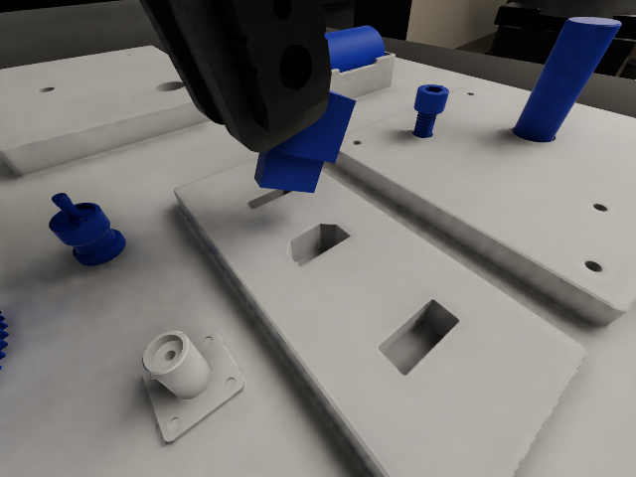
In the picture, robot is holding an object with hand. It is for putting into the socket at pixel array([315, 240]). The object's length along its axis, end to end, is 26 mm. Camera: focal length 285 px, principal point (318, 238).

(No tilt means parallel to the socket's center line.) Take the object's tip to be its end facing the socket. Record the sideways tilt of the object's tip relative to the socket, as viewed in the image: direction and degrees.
Left, 20°
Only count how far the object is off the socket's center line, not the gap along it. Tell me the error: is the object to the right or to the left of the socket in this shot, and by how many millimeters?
To the left, 7.9 millimeters
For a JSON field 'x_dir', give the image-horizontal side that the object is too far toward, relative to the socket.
left
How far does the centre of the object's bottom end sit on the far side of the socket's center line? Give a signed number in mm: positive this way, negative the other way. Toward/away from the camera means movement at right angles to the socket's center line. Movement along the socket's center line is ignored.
10.3
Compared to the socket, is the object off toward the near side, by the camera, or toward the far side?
Toward the far side, 10.3 mm.
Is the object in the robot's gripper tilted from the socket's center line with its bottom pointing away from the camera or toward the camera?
Toward
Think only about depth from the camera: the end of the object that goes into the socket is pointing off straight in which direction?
Toward the camera
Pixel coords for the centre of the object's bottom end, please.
(283, 184)
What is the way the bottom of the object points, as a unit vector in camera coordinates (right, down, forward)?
[-0.30, 0.83, 0.48]
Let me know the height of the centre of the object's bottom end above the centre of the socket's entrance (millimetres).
13.5 mm
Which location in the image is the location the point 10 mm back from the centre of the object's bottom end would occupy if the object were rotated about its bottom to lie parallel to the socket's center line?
(279, 152)
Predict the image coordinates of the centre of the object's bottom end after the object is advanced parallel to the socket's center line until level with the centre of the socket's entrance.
(288, 219)
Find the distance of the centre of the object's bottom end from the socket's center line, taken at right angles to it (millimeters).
13.0 mm
